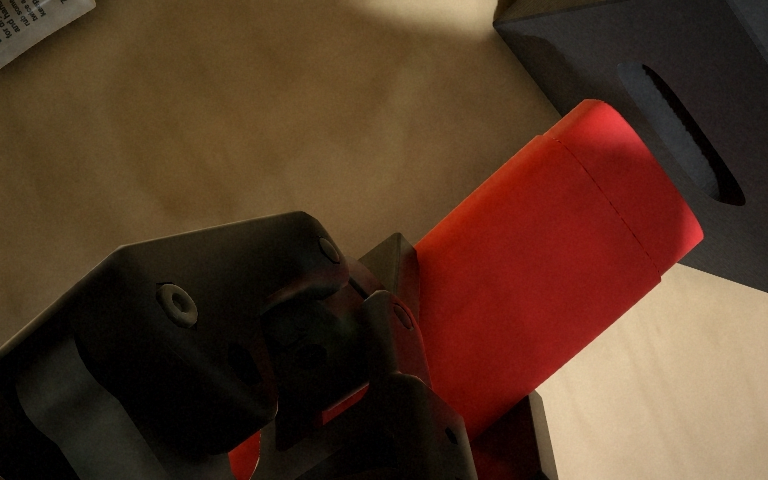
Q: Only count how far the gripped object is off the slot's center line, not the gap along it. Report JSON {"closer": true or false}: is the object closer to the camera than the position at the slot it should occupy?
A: {"closer": true}
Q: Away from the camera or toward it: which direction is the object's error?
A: Toward the camera.
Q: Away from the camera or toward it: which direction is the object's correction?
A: Away from the camera.
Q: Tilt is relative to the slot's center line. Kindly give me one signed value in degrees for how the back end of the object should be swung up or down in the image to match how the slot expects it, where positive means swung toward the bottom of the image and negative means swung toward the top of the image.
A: +2°
